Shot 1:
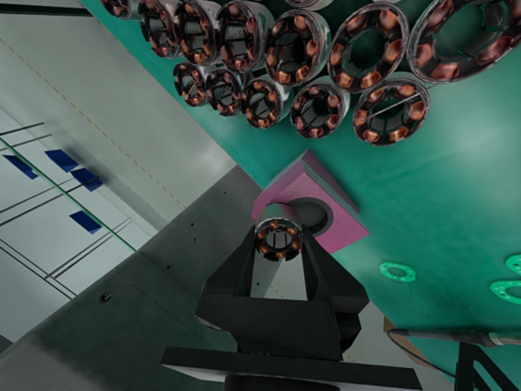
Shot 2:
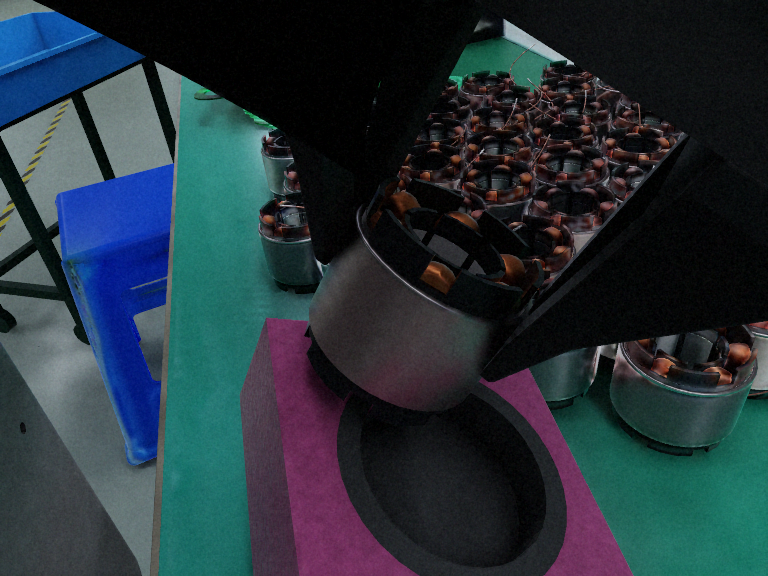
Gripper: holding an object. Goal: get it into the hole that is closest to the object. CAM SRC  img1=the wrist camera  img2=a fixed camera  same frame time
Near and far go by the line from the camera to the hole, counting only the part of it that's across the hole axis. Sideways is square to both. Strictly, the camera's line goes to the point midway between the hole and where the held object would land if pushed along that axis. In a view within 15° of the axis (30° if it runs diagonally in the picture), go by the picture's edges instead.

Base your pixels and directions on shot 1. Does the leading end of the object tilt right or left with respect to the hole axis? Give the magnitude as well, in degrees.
Left, 2 degrees
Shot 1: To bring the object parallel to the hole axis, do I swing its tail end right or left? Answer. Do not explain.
Left
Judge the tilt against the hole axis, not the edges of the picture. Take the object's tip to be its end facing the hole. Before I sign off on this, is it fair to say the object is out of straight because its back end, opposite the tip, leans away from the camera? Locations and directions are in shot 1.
No
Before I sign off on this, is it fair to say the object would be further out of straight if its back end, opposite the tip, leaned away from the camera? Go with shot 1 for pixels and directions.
No
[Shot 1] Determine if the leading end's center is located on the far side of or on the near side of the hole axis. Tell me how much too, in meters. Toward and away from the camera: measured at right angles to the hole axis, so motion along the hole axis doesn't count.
Near side, 0.0086 m
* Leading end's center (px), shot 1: (278, 218)
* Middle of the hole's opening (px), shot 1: (305, 219)
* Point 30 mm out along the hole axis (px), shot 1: (308, 240)
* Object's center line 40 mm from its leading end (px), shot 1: (278, 243)
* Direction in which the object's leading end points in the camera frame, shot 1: [0.10, -0.40, 0.91]
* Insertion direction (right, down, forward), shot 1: [0.11, -0.54, 0.84]
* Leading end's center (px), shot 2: (380, 360)
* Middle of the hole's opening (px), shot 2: (455, 463)
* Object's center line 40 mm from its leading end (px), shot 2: (461, 233)
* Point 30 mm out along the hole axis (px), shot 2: (518, 387)
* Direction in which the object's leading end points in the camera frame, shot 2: [-0.44, 0.75, 0.49]
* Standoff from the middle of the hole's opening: 0.0067 m
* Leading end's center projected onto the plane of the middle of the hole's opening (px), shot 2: (371, 377)
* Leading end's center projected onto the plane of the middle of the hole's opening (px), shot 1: (278, 215)
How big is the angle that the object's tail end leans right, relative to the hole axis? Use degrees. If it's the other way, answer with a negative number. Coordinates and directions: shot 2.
1
